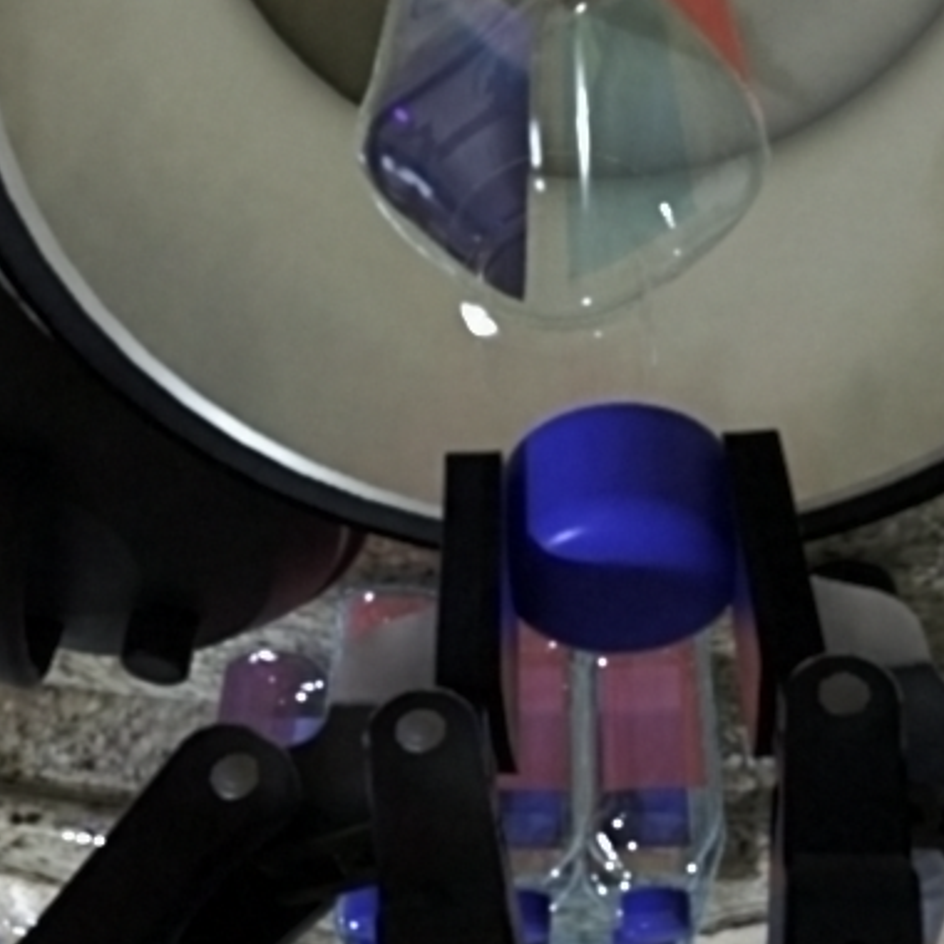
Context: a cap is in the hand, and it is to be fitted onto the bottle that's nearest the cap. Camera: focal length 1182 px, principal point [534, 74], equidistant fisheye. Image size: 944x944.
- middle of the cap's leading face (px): [618, 484]
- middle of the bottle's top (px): [567, 360]
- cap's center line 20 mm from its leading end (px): [623, 599]
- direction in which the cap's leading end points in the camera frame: [0.02, -0.46, 0.89]
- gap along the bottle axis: 16.7 mm
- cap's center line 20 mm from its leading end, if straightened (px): [624, 608]
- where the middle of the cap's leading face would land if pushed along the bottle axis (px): [613, 393]

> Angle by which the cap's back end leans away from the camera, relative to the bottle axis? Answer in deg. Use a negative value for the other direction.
-6

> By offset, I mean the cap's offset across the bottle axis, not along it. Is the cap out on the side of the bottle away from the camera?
Yes

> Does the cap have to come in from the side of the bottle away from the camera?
Yes

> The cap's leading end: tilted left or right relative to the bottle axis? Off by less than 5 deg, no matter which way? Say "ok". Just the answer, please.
ok

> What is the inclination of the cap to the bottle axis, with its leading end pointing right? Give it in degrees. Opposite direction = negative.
0

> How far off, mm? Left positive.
-6.3 mm

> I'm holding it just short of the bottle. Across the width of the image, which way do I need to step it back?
To the left.
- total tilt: 6 deg
